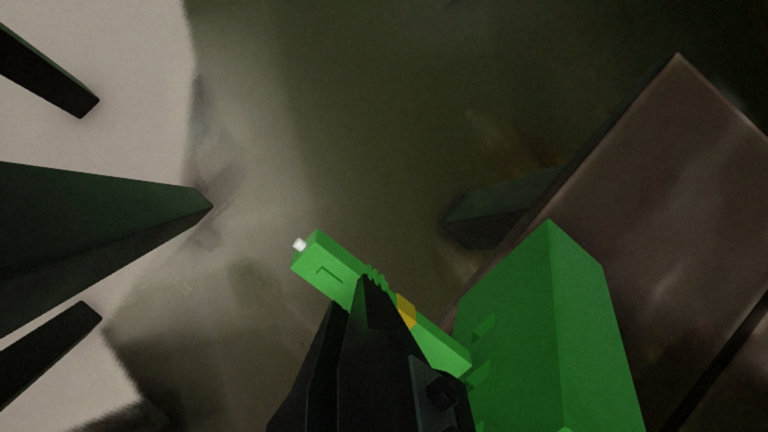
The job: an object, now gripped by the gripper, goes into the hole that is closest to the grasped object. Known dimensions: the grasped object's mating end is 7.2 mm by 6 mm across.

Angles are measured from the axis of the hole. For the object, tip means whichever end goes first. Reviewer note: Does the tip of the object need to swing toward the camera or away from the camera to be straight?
The tip needs to swing 13.3° toward the camera.
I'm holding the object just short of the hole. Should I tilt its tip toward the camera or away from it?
Toward the camera.
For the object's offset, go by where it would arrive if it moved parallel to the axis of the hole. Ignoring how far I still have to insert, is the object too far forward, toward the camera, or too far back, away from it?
It's too far back.
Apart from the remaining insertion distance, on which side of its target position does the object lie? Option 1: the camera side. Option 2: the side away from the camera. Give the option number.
2
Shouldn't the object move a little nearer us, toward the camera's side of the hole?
Yes
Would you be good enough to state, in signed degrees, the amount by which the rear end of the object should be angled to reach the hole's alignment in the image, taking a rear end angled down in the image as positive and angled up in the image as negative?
-3.2°
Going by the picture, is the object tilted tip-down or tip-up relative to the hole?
tip-up
